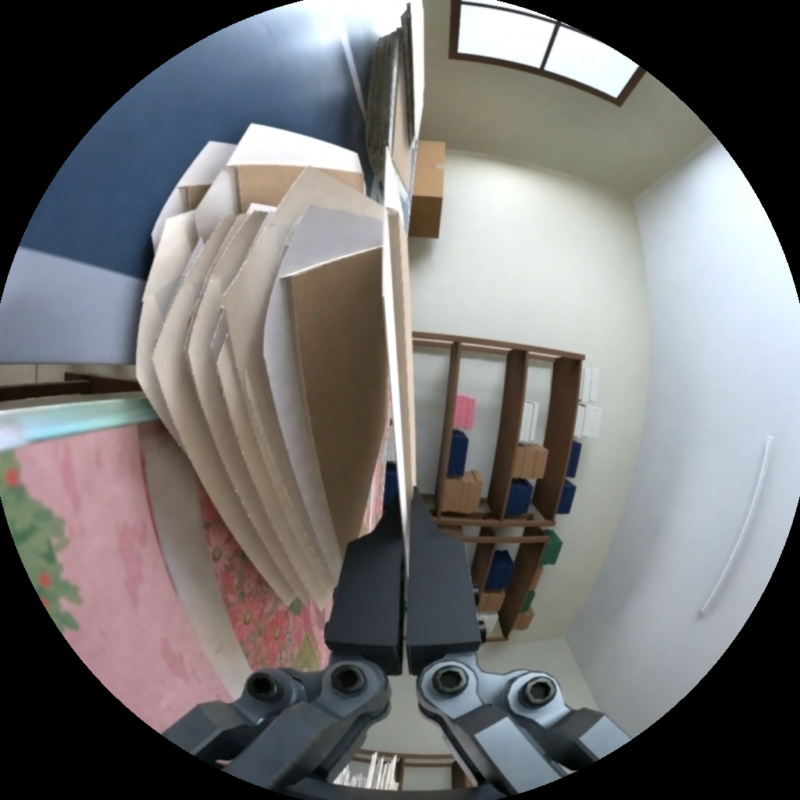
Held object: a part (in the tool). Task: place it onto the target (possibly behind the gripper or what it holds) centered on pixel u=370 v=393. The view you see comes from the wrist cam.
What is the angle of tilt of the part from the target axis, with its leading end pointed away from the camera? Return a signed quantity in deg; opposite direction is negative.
-0.6

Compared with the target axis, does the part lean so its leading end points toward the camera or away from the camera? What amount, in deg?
0.6° toward

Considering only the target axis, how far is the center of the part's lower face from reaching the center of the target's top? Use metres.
0.0250 m

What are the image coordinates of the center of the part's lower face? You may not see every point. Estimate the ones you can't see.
[408, 393]

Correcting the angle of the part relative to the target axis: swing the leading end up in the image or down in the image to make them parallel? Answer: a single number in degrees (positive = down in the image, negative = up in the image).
-7.3

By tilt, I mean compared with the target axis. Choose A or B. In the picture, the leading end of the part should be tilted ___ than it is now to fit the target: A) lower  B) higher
B

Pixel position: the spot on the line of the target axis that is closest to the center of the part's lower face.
[408, 397]

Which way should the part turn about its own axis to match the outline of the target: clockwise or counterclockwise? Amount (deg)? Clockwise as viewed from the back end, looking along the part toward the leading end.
2.3° counterclockwise

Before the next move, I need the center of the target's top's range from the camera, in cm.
18.4 cm

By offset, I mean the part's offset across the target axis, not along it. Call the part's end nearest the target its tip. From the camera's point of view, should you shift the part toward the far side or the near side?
The far side

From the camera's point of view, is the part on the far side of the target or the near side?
The near side

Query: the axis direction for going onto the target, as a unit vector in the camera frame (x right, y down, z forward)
[-0.99, -0.10, 0.07]

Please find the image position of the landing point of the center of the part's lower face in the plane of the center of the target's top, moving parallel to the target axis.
[366, 389]

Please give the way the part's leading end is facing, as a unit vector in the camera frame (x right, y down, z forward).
[-1.00, 0.03, 0.06]

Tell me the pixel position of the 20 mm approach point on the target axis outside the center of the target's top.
[401, 396]

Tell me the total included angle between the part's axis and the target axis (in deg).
7.3
